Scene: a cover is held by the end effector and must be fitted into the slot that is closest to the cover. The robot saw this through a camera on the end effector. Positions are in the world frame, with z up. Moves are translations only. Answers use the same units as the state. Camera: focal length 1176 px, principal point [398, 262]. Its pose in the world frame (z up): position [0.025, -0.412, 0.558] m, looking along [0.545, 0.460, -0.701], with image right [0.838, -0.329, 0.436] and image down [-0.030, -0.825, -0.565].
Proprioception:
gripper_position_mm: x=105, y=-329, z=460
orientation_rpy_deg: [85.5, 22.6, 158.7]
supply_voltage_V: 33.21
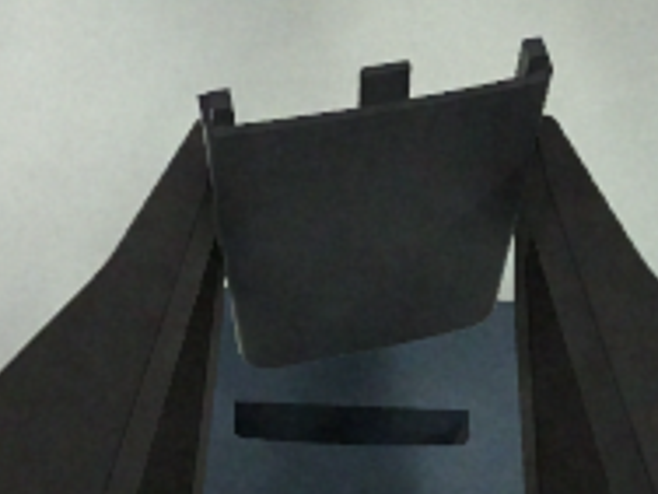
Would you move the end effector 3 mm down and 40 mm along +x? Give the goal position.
x=145, y=-329, z=457

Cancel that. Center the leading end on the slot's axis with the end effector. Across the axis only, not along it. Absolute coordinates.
x=104, y=-333, z=460
